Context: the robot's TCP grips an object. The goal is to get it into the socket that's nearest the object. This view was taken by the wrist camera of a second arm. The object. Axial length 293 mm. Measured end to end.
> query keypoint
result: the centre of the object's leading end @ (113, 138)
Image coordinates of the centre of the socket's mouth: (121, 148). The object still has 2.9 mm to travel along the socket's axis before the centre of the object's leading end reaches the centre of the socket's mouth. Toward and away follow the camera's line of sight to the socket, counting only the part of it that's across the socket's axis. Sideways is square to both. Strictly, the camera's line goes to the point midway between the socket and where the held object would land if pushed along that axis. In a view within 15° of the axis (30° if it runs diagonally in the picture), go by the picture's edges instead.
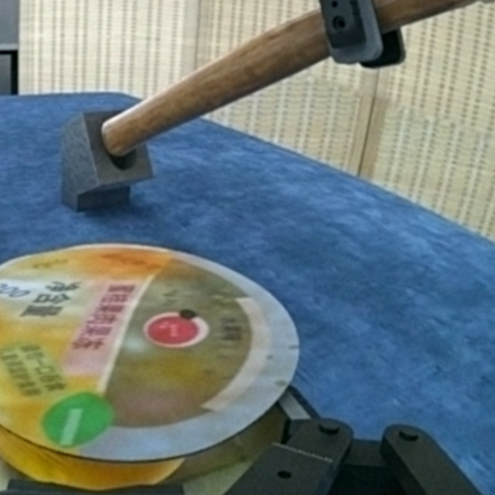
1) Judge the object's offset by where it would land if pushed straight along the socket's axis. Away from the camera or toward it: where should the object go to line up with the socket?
Away from it

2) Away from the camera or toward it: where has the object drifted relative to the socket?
Toward it

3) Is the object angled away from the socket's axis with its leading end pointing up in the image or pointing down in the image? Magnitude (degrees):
down, 1 degree
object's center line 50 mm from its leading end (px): (153, 116)
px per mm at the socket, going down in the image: 1.4
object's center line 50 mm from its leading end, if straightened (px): (154, 117)
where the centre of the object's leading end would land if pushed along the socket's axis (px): (111, 139)
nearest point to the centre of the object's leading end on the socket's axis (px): (123, 147)
